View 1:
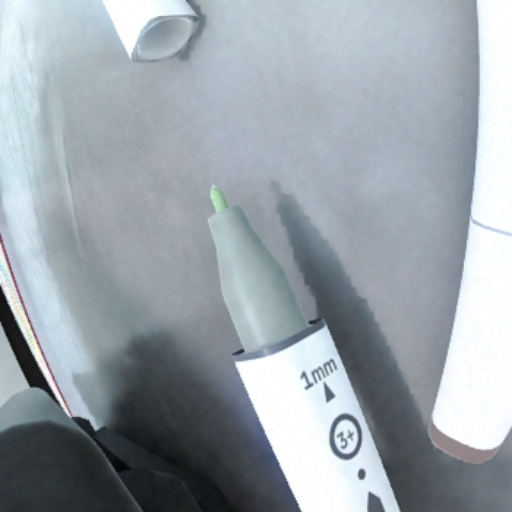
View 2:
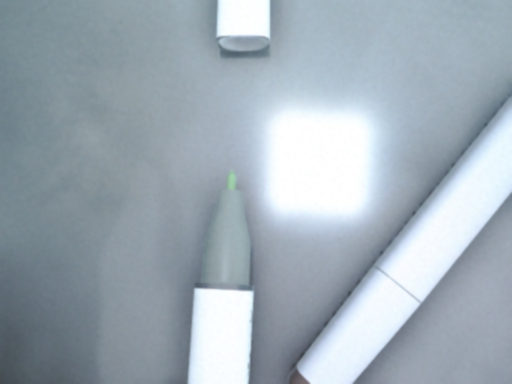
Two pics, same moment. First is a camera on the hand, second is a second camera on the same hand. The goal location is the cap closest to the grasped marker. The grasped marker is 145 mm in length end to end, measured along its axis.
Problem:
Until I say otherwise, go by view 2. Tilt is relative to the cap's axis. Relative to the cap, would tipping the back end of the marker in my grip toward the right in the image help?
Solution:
Yes
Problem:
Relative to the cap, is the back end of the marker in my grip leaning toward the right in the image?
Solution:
No
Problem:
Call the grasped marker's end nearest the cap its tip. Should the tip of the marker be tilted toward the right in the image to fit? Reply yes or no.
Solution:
no
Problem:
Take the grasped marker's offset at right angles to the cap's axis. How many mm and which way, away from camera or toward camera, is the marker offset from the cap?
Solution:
6.3 mm toward the camera.
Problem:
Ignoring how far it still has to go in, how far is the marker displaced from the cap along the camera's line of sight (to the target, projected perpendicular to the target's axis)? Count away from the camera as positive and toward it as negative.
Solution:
-6.3 mm
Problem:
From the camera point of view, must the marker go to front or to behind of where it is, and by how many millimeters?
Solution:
To behind, 6.3 mm
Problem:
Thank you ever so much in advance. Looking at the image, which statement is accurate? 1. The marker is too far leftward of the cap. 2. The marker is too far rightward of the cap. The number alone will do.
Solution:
1
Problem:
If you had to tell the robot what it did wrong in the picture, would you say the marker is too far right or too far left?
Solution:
I'd say it's too far left.
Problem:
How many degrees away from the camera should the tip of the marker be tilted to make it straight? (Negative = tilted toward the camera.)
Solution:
-6°
